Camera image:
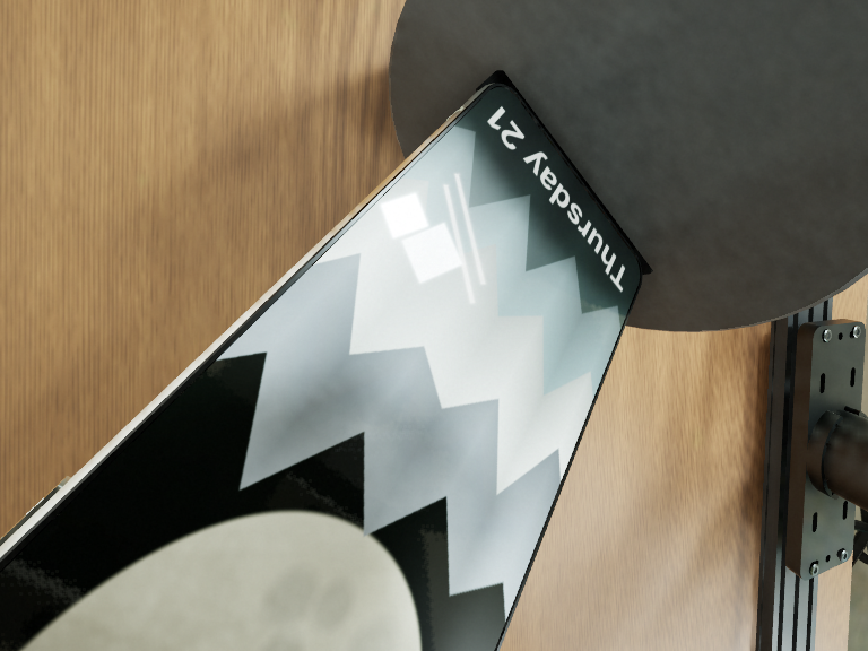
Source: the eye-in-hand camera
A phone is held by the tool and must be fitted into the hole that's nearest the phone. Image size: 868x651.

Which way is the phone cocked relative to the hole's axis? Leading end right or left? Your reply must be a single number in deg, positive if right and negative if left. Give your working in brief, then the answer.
Leading end at (572, 182)
50 mm back along its center line: (482, 324)
If it were straight, that would be at (484, 324)
The difference has a component of 0.5 px left
At about 4.8 px/mm, that's 0.5 / 4.8 = 0.1 mm
Its tail end leans asin(0.1 / 50) = 0° that way
Answer: 0
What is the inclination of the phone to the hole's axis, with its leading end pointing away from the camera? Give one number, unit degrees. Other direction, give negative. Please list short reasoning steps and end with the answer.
Leading end at (572, 182)
50 mm back along its center line: (482, 324)
If it were straight, that would be at (484, 324)
The difference has a component of 1.3 px away from the camera
At about 1.78 px/mm, that's 1.3 / 1.78 = 0.7 mm
Its tail end leans asin(0.7 / 50) = 1° that way, so its leading end points toward the camera
Answer: -1
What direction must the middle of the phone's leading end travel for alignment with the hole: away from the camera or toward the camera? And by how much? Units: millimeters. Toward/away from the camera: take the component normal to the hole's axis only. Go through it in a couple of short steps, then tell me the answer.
Leading end at (572, 182), hole at (568, 186)
Gap along the axis ≈ 2.4 mm
Pushed straight in, it lands at (576, 177)
Its miss has a component of 11.4 px toward the camera
Scale that way ≈ 2.63 px/mm
Offset = 11.4 / 2.63 = 4.3 mm
Answer: away, 4.3 mm
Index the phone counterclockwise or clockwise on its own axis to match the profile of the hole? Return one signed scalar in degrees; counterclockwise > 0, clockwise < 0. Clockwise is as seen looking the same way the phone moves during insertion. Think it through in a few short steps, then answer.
Across its leading end, its midline runs from (501, 87) to (632, 262)
Matched to the hole, that would run from (500, 88) to (634, 262)
So it's rolled about 1° clockwise
Answer: +1
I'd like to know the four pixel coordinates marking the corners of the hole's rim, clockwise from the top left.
(473, 90), (500, 66), (655, 273), (620, 277)
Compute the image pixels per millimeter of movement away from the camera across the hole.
2.5
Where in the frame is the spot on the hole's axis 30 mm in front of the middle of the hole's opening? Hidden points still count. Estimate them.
(523, 257)
